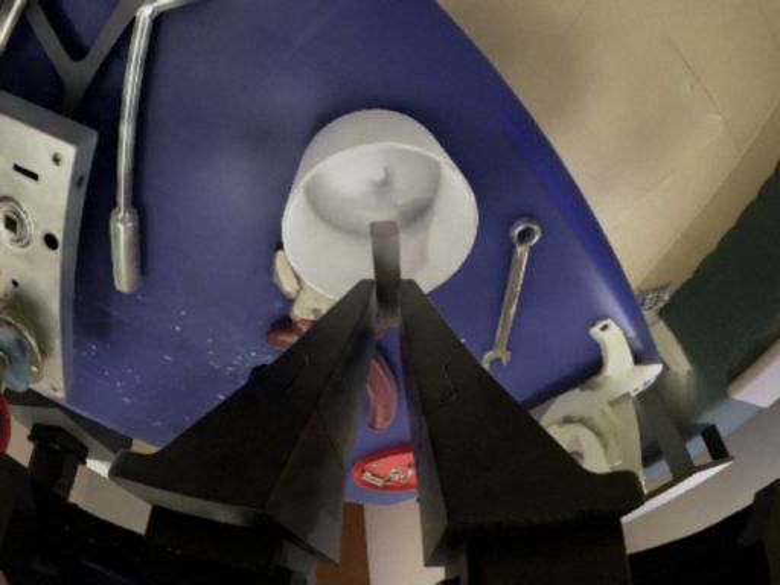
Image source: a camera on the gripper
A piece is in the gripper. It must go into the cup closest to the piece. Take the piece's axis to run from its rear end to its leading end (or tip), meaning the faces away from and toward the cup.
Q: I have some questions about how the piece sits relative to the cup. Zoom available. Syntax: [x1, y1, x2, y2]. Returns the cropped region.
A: [190, 120, 520, 450]
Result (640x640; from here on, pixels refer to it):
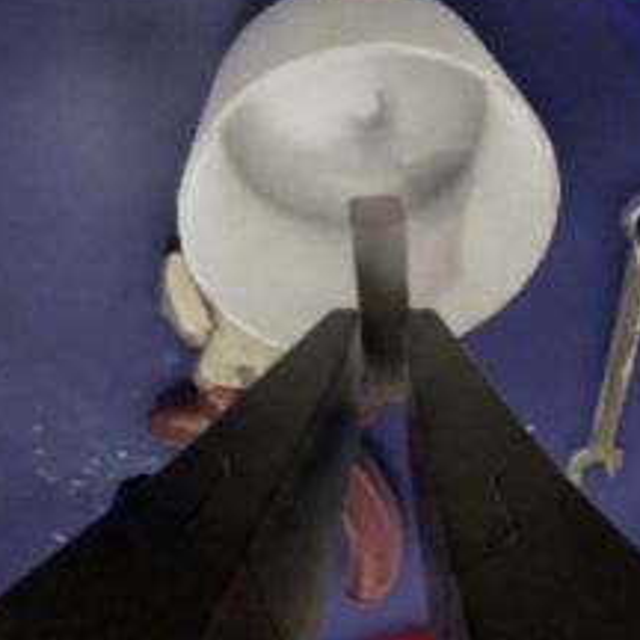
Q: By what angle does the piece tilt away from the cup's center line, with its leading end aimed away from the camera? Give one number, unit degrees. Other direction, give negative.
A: 1
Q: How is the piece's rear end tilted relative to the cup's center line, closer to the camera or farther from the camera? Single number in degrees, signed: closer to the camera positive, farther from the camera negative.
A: 1
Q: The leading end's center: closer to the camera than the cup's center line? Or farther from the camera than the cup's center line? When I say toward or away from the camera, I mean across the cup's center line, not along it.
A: Closer
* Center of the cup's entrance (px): (371, 225)
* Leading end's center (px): (379, 291)
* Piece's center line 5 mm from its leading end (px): (383, 314)
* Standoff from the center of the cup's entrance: 2.41 cm
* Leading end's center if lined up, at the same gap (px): (385, 318)
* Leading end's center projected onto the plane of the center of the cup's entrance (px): (366, 200)
